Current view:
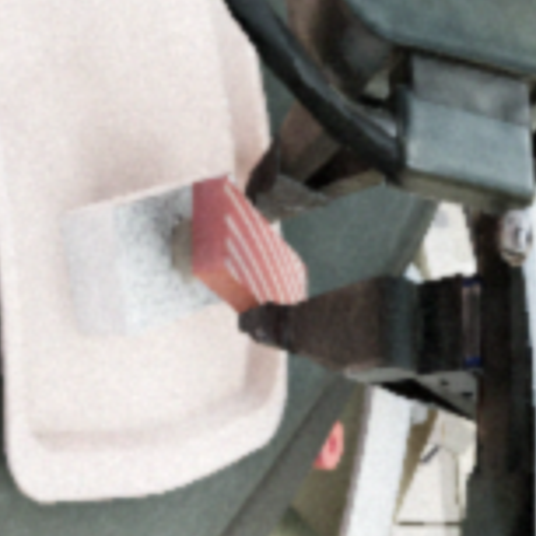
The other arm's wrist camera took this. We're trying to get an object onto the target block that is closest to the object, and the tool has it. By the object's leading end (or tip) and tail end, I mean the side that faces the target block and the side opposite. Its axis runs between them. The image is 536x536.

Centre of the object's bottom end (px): [237, 271]
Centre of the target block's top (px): [191, 251]
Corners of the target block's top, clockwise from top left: [110, 207], [237, 170], [257, 289], [132, 343]
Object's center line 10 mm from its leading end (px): [266, 269]
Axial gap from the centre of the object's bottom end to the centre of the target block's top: 1.5 cm
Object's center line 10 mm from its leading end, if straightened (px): [263, 270]
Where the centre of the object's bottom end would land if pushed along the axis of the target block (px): [199, 273]

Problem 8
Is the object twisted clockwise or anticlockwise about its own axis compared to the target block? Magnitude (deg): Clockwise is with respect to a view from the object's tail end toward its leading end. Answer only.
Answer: 27 deg clockwise

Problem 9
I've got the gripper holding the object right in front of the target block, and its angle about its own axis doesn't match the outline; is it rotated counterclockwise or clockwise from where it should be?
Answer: It's rotated 27° clockwise from where it should be.

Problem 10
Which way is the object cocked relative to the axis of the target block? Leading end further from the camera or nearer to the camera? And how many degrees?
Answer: 14 deg nearer

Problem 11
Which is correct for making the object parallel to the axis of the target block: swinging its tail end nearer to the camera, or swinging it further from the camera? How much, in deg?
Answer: 14 deg nearer

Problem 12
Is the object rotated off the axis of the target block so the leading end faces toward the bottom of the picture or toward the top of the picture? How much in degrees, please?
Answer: 1 deg down

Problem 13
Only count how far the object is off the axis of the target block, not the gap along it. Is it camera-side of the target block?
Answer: No.
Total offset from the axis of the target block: 0.7 cm
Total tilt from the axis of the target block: 14 deg
